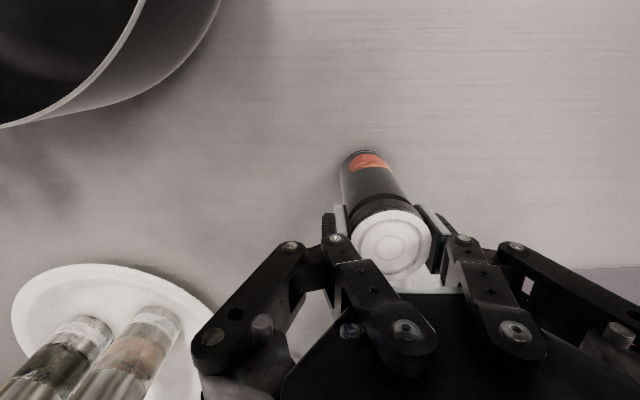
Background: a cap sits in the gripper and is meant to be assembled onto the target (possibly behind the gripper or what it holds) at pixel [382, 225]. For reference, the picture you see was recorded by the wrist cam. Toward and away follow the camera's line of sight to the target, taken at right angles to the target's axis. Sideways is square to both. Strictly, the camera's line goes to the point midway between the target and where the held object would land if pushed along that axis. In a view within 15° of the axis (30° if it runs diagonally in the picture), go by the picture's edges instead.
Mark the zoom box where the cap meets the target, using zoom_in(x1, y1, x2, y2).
zoom_in(310, 160, 440, 290)
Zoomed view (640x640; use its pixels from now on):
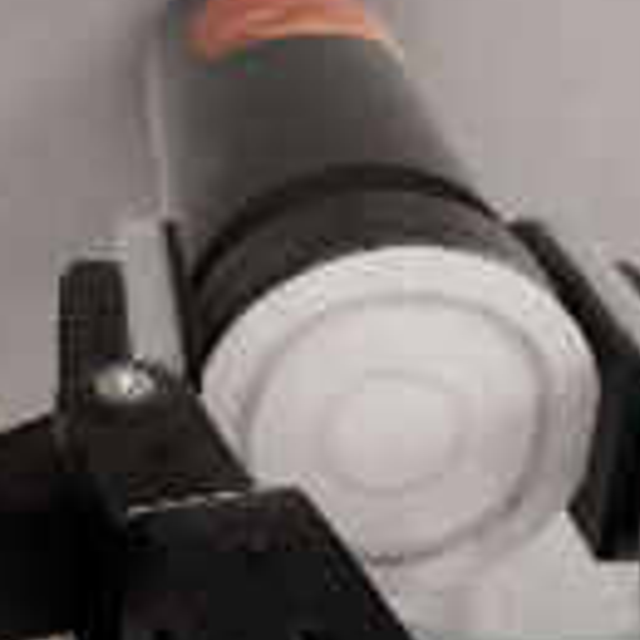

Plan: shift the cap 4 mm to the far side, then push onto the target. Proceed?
Yes. It's already straight, so go ahead.

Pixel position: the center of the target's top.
[355, 324]

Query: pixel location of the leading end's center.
[365, 364]

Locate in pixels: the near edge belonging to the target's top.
[303, 173]

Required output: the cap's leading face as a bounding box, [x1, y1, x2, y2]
[175, 191, 559, 519]

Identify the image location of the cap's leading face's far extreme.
[416, 509]

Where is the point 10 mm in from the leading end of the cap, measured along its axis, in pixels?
[386, 418]

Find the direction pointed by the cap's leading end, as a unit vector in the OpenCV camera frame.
[0.00, -0.43, 0.91]

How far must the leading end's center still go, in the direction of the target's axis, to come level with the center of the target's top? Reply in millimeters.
14 mm

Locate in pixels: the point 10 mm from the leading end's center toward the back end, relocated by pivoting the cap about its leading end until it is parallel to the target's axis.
[384, 418]

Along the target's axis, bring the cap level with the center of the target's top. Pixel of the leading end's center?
[343, 299]

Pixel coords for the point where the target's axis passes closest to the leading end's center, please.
[378, 390]

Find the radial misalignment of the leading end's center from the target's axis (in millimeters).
4
